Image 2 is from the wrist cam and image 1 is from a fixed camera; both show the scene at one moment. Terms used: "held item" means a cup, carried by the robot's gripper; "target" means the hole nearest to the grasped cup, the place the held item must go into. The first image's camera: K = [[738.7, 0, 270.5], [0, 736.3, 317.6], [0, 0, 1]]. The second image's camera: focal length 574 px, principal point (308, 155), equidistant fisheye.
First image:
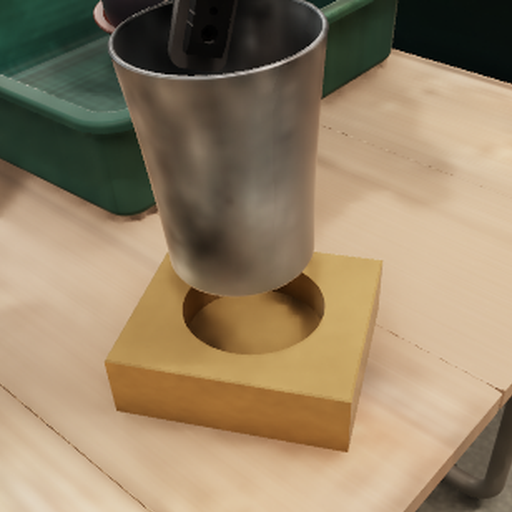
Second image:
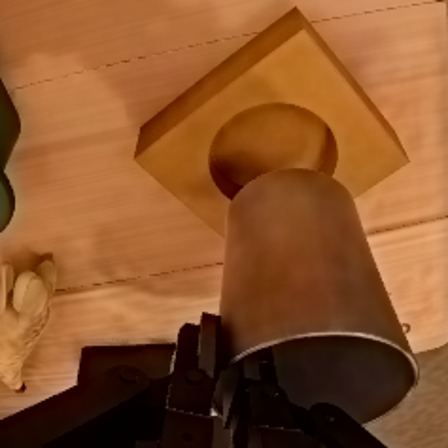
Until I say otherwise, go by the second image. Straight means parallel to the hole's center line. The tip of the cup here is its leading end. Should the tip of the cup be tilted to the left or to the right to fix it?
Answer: The tip should be tilted to the left.

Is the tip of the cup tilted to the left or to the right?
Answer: The tip is tilted to the right.

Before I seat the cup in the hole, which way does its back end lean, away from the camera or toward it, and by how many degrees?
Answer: Away from the camera, by 2.2 degrees.

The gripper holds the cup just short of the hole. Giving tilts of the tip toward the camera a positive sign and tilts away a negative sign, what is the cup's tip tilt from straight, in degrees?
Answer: +2.2°

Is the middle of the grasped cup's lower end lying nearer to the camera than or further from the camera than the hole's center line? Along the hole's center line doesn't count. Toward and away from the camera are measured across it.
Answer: further

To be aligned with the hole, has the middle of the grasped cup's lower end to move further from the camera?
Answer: no
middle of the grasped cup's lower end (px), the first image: (242, 253)
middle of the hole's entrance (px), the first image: (253, 304)
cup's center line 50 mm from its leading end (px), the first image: (229, 148)
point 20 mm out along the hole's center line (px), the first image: (251, 271)
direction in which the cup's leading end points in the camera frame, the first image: [0.07, 0.73, 0.68]
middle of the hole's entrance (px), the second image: (273, 160)
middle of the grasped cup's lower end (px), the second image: (291, 217)
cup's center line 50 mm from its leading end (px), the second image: (301, 299)
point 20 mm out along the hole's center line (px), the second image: (276, 183)
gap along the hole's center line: 37 mm
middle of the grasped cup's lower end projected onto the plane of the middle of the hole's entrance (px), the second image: (283, 172)
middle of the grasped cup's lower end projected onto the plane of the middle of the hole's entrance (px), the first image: (247, 317)
